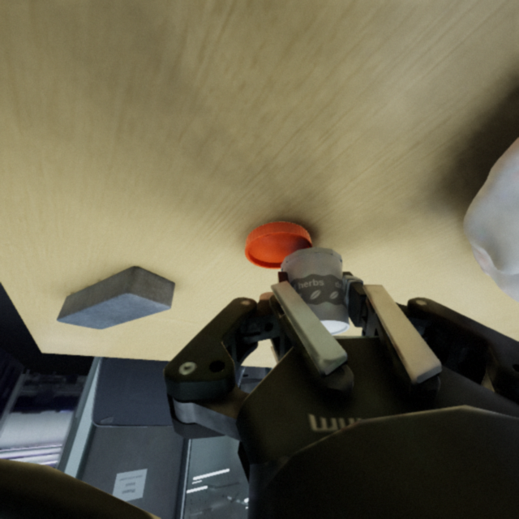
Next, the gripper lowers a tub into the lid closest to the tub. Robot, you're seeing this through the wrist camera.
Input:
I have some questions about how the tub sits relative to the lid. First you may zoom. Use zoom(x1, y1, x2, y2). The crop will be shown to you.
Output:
zoom(250, 160, 480, 390)
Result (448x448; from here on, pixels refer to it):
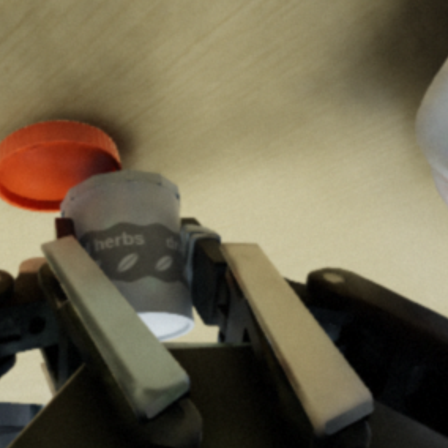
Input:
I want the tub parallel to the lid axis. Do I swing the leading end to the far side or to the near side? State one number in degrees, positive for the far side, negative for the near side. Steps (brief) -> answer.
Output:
Leading end at (118, 203)
30 mm back along its center line: (129, 275)
If it were straight, that would be at (130, 276)
The difference has a component of 0.9 px to the near side
At about 1.01 px/mm, that's 0.9 / 1.01 = 0.9 mm
Its rear end leans asin(0.9 / 30) = 2° that way, so its leading end points to the far side
So: -2
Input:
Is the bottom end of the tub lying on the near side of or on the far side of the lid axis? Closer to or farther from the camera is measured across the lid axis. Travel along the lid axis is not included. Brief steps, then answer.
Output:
Leading end at (118, 203), lid at (55, 181)
Gap along the axis ≈ 9.2 mm
Pushed straight in, it lands at (115, 183)
Its miss has a component of 9.6 px to the far side
Scale that way ≈ 1.34 px/mm
Offset = 9.6 / 1.34 = 7.2 mm
So: Far side
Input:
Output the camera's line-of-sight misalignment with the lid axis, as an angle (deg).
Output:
57
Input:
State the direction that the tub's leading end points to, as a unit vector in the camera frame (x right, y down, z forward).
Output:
[0.00, -0.84, 0.54]
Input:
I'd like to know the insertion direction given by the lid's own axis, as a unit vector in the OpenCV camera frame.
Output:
[-0.02, -0.85, 0.52]
